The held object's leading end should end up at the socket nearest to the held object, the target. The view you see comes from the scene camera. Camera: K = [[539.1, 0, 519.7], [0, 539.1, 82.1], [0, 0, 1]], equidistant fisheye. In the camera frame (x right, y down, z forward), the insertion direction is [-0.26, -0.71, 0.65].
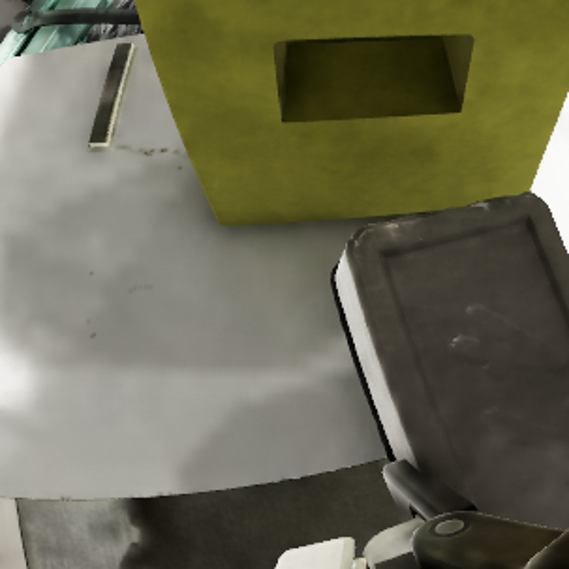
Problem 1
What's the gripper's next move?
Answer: Tilt the held object's rear end 8° to the left and 14° nearer to the camera, pivoting on its leading end. Twist it 8° anticlockwise, as seen from its rear end. Move the held object 8 mm to the left and 14 mm nearer to the camera. Then push it straight in.
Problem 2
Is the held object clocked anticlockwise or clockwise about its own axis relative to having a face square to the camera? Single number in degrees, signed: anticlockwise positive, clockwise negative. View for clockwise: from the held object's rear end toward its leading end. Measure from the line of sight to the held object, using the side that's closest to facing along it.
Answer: -20
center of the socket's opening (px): (372, 80)
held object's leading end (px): (429, 224)
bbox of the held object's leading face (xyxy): [334, 184, 531, 260]
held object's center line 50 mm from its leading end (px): (503, 420)
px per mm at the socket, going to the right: 3.8
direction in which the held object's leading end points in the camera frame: [-0.36, -0.83, 0.42]
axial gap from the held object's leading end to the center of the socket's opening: 37 mm
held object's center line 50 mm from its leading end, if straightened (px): (476, 428)
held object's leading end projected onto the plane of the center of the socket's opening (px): (407, 110)
